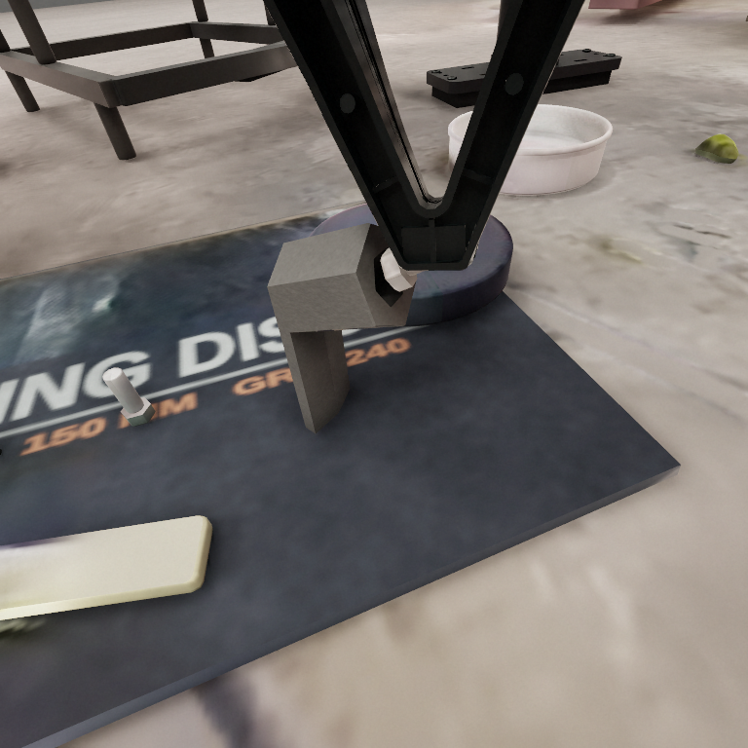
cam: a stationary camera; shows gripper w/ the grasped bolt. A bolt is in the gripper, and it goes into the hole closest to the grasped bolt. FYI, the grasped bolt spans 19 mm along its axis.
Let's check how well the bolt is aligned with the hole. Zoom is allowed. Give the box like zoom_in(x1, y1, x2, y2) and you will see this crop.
zoom_in(300, 210, 430, 340)
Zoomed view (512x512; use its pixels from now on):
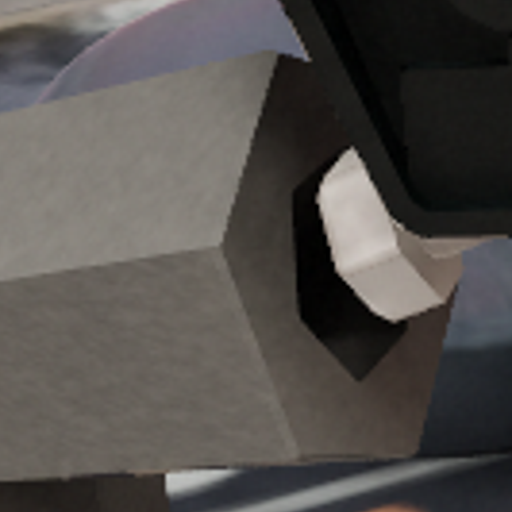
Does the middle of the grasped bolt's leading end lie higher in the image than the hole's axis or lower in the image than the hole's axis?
Higher
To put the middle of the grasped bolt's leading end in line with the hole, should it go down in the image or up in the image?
Down
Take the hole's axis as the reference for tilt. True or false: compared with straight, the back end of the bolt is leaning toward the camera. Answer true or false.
false
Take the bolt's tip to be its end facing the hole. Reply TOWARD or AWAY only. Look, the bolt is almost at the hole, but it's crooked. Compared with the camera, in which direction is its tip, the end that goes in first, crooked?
TOWARD
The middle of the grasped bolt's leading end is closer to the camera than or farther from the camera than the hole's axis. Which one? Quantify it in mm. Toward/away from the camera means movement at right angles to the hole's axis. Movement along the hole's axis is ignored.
Closer, 5.2 mm
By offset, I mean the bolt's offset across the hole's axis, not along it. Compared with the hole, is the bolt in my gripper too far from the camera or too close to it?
It's too close to the camera.
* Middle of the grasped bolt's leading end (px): [357, 241]
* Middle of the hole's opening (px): [352, 264]
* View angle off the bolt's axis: 67 degrees
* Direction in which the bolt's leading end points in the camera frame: [-0.84, 0.24, 0.49]
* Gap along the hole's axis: 3.9 mm
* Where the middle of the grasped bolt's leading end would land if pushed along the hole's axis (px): [300, 250]
